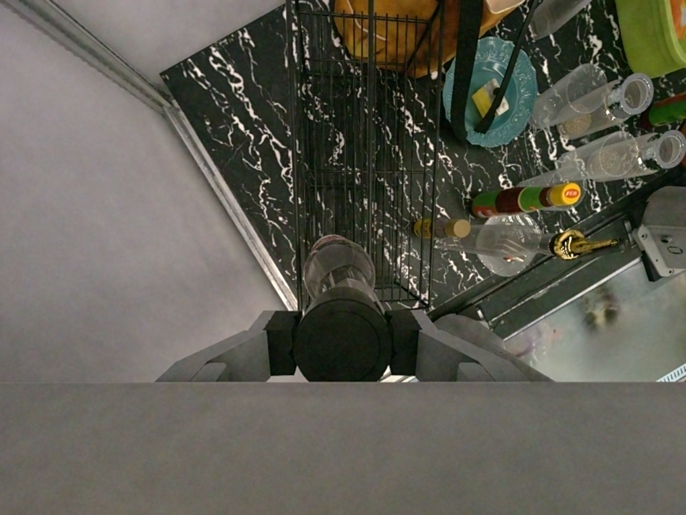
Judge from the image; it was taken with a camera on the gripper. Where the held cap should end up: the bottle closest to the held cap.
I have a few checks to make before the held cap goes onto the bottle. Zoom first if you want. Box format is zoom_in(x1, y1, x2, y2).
zoom_in(280, 250, 420, 390)
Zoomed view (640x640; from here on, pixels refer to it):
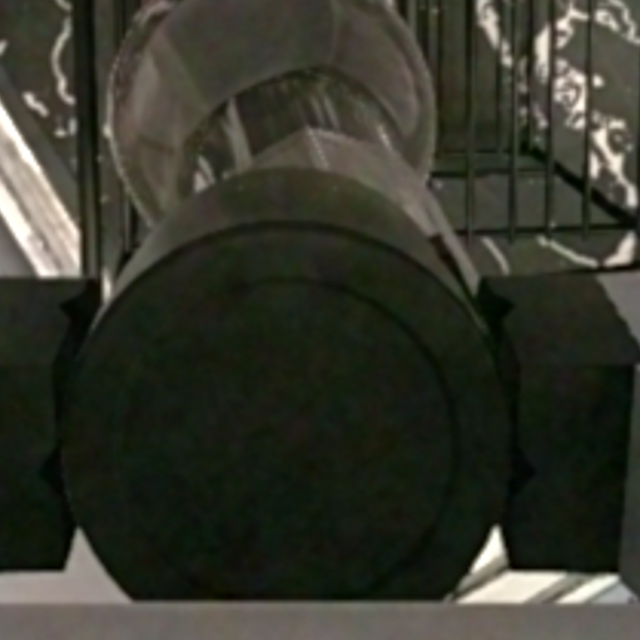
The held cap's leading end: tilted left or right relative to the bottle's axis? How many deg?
Right, 4 degrees
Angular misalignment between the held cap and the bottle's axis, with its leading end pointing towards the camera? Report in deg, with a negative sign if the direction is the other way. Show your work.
If it were straight, the held cap would be seen about 25° from end-on
It's seen about 20° from end-on
Its tail end leans 25 - 20 = 5° towards the camera, so its leading end points away from the camera
Final answer: -5
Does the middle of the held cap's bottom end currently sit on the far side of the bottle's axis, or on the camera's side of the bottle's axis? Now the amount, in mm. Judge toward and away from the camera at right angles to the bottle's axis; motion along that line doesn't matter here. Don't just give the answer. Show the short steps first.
Leading end at (288, 336), bottle at (343, 308)
Gap along the axis ≈ 6.2 mm
Pushed straight on, it lands at (282, 310)
Its miss has a component of 16.2 px towards the camera
Scale that way ≈ 9.26 px/mm
Offset = 16.2 / 9.26 = 1.7 mm
Final answer: Camera's side, 1.7 mm
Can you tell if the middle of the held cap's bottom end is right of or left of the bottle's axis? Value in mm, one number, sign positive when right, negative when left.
-6.0
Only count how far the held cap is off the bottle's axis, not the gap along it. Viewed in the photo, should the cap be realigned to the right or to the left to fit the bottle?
Right
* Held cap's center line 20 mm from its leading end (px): (287, 429)
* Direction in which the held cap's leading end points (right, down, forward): [0.01, -0.05, 1.00]
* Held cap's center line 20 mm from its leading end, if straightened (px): (312, 448)
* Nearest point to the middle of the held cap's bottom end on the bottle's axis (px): (352, 334)
